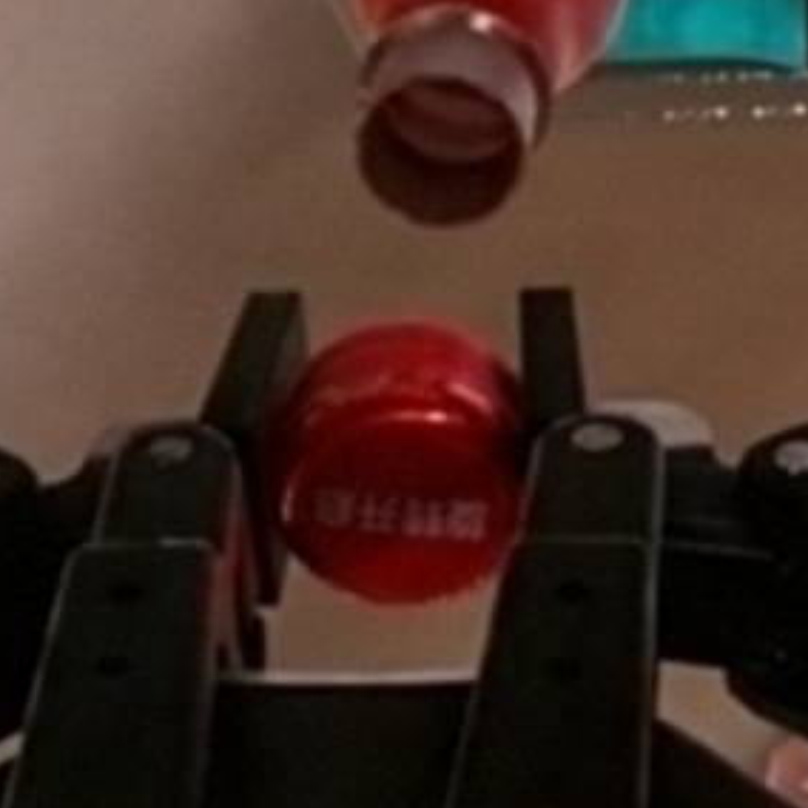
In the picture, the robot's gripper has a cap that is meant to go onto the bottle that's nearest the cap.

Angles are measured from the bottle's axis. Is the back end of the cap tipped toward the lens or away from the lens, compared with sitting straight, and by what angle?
Toward the lens, 11°

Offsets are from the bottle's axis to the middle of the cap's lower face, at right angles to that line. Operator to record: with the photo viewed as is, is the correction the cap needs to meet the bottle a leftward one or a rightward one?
Leftward

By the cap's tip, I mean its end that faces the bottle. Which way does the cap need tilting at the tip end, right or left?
Right

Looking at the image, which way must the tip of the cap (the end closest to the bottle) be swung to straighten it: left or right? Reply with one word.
right

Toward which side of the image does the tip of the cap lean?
Left

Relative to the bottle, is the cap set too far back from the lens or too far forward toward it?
Too far back from the lens, 16.1 mm.
